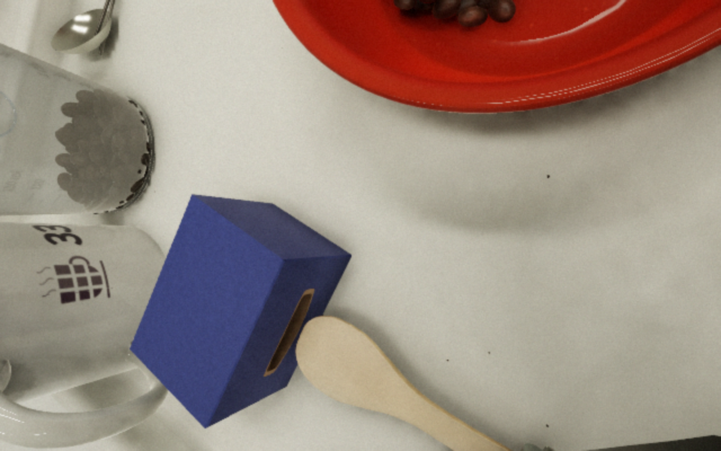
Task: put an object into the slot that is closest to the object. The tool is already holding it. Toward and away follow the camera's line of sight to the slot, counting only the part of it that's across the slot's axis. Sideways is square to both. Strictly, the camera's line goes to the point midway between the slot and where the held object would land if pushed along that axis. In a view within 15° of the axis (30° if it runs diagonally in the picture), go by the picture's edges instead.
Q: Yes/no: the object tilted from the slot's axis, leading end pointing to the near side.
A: Yes
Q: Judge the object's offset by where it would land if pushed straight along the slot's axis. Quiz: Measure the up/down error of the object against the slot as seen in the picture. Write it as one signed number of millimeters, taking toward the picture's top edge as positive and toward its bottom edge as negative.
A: +2 mm
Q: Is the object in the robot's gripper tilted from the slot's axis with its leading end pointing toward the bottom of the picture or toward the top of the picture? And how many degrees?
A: 5° down
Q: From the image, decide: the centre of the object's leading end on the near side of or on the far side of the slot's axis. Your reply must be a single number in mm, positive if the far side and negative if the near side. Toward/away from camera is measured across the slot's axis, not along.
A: 4
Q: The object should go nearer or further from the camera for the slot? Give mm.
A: Nearer, 4 mm.
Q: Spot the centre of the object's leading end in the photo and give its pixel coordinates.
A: (300, 334)
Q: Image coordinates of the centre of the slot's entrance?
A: (291, 332)
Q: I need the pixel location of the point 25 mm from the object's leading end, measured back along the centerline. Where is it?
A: (353, 367)
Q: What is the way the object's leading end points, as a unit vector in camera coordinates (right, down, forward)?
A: [-0.84, -0.43, 0.33]
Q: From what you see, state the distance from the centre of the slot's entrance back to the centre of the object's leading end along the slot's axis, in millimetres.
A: 2
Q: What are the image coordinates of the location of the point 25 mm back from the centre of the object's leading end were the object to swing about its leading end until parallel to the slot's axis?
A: (349, 372)
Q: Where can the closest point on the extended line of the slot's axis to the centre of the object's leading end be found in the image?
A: (294, 335)
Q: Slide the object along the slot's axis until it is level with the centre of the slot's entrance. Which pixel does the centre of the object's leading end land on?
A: (297, 331)
